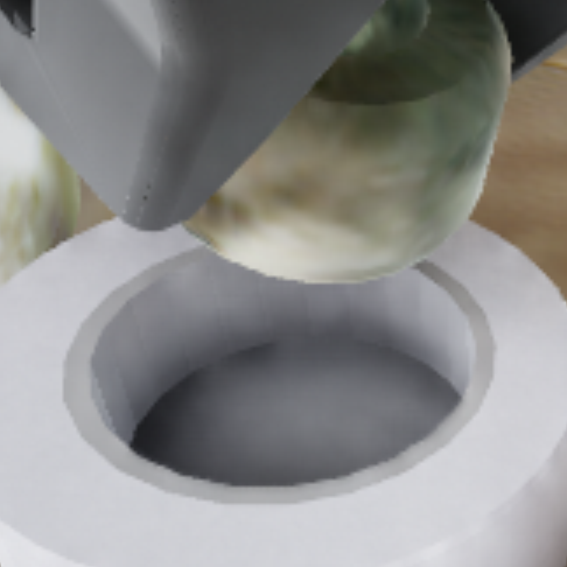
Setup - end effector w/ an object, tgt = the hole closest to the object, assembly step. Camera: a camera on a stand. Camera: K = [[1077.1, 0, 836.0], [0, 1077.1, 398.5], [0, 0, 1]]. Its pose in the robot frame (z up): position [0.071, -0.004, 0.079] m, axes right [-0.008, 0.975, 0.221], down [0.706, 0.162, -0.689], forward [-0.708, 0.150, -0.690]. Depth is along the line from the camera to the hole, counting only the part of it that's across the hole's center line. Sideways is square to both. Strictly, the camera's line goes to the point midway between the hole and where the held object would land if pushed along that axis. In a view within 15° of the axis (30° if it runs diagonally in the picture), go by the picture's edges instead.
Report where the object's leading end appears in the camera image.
(315, 166)

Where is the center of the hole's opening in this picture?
(293, 352)

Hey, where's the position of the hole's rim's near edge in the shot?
(311, 484)

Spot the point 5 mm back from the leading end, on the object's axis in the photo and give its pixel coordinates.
(319, 120)

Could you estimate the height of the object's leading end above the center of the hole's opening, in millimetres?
7 mm

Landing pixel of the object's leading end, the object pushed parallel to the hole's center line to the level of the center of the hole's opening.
(324, 236)

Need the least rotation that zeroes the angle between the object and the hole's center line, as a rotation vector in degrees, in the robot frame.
[13, -10, 0]

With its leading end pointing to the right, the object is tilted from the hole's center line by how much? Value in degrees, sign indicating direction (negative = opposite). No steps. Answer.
-8

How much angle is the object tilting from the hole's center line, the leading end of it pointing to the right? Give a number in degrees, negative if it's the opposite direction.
-8

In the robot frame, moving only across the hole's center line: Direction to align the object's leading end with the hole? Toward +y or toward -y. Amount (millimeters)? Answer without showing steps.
+y, 2 mm

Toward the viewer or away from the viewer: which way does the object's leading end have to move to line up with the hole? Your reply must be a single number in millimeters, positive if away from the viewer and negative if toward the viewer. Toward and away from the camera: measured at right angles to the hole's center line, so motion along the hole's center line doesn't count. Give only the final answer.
-13

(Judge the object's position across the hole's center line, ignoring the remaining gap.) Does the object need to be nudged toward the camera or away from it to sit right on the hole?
Toward it

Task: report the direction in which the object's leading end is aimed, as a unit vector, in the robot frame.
[-0.16, -0.22, -0.96]

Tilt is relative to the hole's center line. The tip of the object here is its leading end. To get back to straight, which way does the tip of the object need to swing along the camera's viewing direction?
Toward the camera

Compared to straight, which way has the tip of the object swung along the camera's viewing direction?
Away from the camera

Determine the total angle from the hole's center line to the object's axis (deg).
16 degrees
